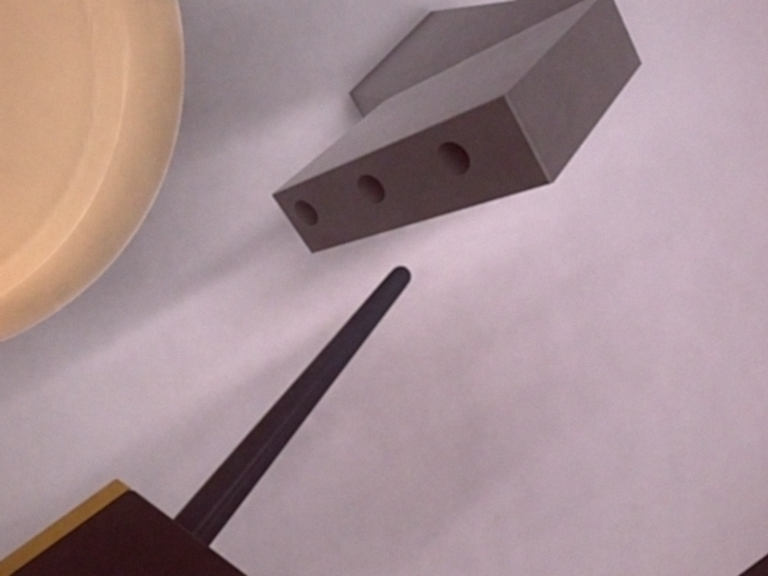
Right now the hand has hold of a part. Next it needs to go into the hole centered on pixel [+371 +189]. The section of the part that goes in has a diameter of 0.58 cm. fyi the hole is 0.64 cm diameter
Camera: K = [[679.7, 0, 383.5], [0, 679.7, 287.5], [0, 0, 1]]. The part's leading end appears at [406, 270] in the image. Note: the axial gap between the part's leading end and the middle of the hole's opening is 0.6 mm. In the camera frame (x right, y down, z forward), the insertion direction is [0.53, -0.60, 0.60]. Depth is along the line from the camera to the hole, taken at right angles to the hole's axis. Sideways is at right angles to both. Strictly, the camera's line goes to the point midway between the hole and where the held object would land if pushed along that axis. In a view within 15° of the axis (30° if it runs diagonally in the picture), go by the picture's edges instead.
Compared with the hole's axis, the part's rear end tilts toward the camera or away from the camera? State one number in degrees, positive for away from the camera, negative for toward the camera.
5
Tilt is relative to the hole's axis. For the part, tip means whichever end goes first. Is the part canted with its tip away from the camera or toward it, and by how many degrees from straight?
Tip toward the camera, 5°
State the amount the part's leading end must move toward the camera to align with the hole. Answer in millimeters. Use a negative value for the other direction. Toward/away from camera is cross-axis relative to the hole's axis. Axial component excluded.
9.8
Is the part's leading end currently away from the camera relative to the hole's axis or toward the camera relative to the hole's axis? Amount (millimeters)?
9.8 mm away
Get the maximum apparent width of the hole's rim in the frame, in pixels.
33
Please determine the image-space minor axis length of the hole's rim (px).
22
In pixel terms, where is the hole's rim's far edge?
[364, 197]
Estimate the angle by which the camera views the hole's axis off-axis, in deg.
48
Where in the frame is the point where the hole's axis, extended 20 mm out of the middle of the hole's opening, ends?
[310, 247]
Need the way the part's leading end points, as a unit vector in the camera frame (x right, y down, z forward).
[0.54, -0.65, 0.54]
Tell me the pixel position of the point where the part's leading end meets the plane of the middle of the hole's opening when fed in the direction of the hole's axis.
[407, 268]
